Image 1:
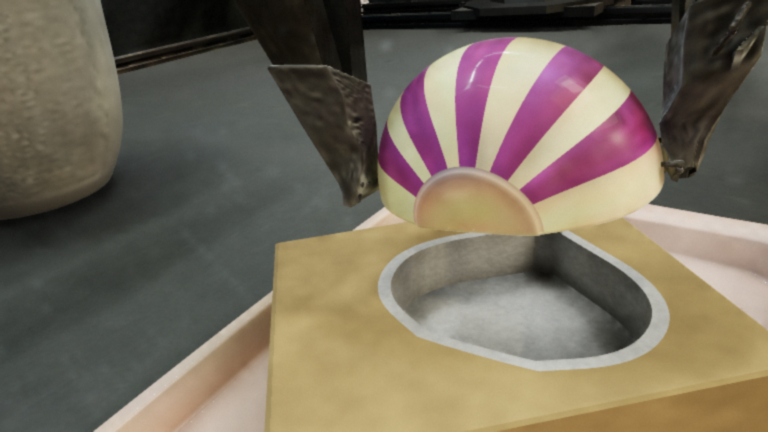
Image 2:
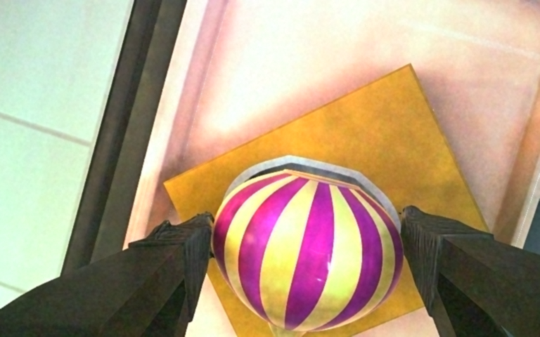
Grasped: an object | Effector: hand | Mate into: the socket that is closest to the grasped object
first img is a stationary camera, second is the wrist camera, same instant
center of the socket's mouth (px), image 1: x=512, y=285
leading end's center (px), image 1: x=511, y=185
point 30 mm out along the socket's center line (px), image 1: x=513, y=164
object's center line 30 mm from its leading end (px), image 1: x=493, y=39
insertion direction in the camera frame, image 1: [0.10, 0.89, 0.45]
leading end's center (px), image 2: x=305, y=246
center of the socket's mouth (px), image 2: x=308, y=231
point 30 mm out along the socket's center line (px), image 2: x=303, y=251
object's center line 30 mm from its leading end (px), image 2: x=312, y=271
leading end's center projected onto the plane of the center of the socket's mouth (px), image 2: x=309, y=230
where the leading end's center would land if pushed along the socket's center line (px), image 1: x=511, y=286

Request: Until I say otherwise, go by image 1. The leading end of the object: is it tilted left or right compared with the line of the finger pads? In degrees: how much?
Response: 0°

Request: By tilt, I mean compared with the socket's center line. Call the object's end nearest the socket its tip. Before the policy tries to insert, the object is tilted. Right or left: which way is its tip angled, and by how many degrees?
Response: Right, 7 degrees

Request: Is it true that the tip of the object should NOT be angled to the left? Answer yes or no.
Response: no
